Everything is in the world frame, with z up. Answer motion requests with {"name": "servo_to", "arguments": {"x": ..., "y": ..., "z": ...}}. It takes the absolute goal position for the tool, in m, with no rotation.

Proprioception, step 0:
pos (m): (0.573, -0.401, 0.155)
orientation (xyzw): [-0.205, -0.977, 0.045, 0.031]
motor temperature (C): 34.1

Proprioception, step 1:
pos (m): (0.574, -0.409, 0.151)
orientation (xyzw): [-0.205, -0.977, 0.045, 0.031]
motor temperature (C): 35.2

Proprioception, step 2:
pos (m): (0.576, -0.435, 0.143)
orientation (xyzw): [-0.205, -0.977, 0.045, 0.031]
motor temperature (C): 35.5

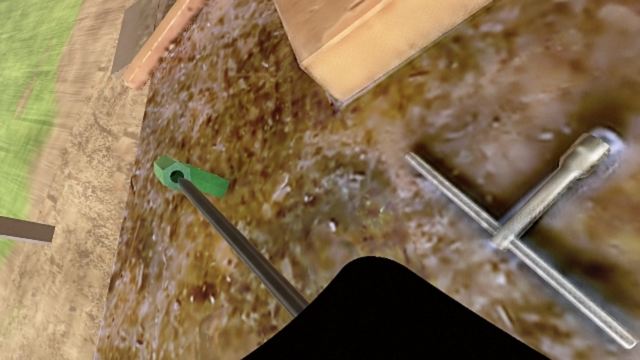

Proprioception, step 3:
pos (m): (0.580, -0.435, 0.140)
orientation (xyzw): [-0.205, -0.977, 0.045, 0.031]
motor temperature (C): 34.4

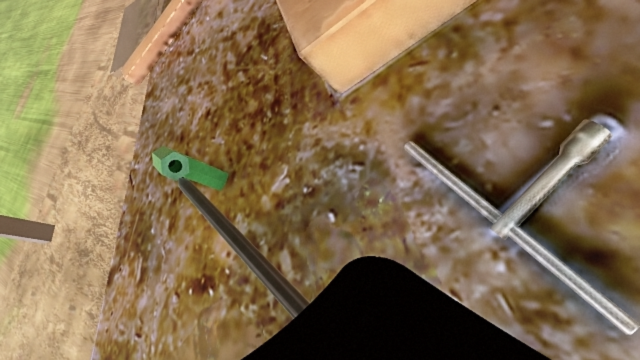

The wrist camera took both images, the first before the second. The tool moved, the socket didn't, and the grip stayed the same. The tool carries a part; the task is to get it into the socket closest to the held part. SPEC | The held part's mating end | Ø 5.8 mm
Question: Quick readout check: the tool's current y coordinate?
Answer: -0.435

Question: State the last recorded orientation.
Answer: [-0.205, -0.977, 0.045, 0.031]

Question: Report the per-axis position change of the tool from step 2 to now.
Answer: (0.004, 0.000, -0.003)
